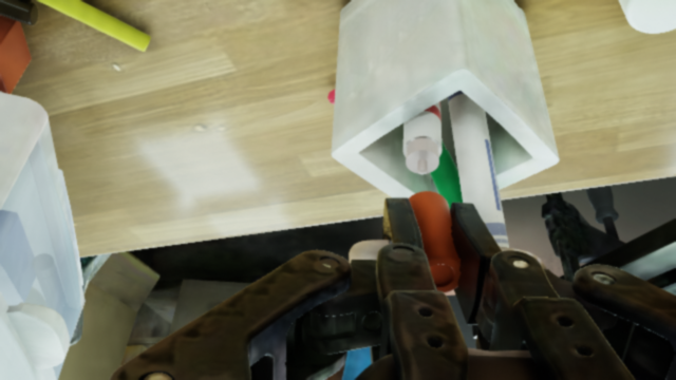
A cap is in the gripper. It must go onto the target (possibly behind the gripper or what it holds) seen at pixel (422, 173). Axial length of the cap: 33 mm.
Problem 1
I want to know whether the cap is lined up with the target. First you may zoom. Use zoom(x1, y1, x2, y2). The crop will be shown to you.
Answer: zoom(350, 150, 540, 340)
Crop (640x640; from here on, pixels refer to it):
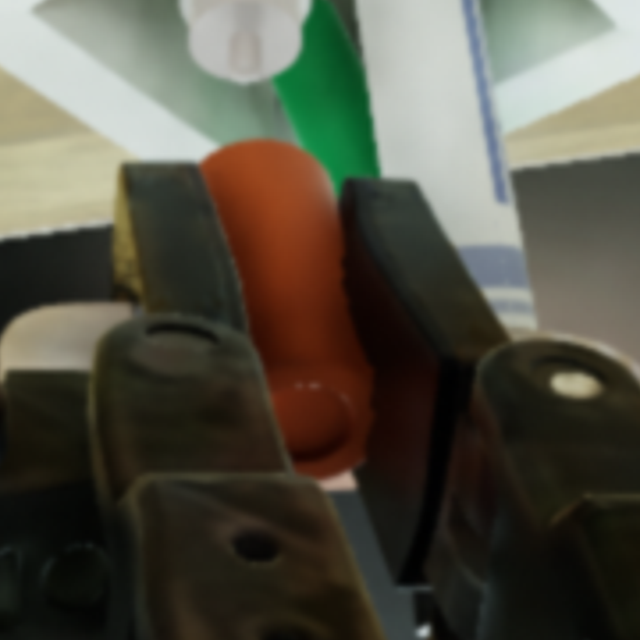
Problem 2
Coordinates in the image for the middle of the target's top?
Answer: (245, 78)
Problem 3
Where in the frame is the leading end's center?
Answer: (254, 203)
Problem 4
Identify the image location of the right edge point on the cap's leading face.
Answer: (334, 195)
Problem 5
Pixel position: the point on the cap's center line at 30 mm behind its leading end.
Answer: (298, 402)
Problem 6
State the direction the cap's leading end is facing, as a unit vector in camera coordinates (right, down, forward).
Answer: [0.02, -0.54, 0.84]
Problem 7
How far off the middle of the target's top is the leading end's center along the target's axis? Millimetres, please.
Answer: 15.8 mm
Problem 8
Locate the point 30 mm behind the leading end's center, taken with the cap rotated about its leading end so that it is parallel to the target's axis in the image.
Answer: (269, 479)
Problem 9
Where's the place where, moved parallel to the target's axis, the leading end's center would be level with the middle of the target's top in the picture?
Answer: (248, 79)
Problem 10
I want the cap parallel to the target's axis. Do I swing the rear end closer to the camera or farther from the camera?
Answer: Farther
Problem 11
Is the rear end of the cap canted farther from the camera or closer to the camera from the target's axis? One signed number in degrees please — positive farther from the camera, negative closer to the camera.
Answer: -21
